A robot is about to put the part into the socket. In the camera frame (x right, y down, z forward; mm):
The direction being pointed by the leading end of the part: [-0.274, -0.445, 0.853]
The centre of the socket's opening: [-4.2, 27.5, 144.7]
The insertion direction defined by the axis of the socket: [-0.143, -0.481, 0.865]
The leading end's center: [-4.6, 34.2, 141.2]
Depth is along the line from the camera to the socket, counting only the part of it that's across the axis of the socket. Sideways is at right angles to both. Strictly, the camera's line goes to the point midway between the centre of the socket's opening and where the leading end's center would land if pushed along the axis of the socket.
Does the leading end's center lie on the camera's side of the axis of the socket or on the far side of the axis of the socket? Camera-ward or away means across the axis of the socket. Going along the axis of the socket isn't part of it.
Far side
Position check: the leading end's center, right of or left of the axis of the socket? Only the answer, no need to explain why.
Left
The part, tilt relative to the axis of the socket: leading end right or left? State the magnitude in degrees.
8 degrees left
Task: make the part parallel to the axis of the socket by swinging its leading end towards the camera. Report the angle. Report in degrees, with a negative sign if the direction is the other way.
1
